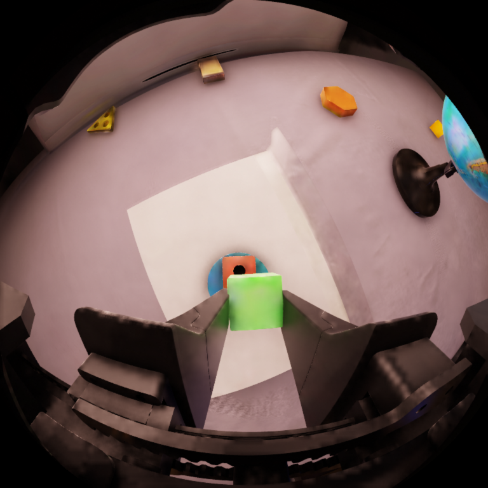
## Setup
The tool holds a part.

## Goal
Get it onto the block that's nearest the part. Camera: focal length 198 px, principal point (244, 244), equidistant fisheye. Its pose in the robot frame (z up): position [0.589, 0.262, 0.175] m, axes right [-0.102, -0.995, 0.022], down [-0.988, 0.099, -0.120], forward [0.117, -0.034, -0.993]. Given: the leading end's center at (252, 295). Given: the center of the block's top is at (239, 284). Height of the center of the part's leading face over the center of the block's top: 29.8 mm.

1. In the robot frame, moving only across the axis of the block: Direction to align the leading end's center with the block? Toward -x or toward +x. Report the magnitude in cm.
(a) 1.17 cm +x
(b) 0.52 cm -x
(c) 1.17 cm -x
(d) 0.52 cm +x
d
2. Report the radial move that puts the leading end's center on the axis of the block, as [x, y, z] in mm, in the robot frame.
[5.2, 7.6, 0.0]
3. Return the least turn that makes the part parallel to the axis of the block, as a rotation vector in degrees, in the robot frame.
[1, 2, 0]
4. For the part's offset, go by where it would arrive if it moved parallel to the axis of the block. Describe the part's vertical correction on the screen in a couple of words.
Move it up
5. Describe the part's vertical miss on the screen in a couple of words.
Too far down
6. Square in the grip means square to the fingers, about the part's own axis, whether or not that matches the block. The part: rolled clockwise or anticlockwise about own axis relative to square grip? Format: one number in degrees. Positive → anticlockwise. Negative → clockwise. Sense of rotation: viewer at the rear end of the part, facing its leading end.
6
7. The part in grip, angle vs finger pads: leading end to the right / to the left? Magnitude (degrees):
0 degrees
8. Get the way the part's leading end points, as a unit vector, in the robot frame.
[0.03, -0.01, -1.00]
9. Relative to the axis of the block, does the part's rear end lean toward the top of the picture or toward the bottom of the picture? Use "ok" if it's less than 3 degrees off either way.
ok
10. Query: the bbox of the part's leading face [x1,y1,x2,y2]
[229, 272, 275, 317]
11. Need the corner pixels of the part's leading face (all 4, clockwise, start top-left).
(229, 274), (273, 272), (275, 314), (232, 317)
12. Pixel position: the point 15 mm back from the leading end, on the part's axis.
(254, 299)
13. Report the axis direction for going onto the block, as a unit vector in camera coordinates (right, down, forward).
[-0.02, 0.12, 0.99]
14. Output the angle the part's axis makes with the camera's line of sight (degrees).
10
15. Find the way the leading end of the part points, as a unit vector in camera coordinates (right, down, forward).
[-0.01, 0.09, 1.00]
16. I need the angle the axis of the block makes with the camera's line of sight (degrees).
5
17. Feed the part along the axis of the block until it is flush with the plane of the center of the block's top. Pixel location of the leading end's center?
(250, 289)
